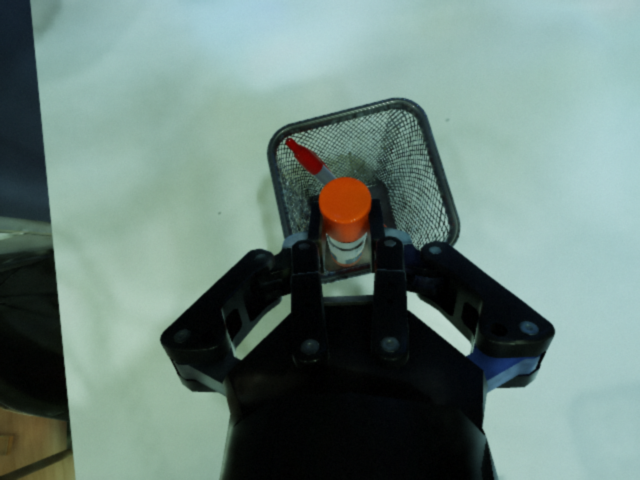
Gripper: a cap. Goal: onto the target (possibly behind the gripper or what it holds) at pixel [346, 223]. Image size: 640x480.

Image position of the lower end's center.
[346, 220]
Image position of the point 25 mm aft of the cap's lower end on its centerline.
[344, 199]
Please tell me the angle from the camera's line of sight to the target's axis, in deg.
14°
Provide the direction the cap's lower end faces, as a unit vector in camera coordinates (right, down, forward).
[0.09, 0.38, 0.92]
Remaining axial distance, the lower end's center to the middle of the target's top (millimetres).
Hard to tell from nearly end-on: probably 1 to 24 mm. A side view would help.
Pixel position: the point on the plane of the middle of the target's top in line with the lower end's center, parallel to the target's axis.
[346, 224]
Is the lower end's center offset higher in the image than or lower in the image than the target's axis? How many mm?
Lower, 0.5 mm
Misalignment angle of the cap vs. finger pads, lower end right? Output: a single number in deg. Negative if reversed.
0
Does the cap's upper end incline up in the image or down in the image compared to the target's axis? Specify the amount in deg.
Up, 11°
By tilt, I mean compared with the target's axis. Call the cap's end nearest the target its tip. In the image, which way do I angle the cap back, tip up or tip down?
Tip up
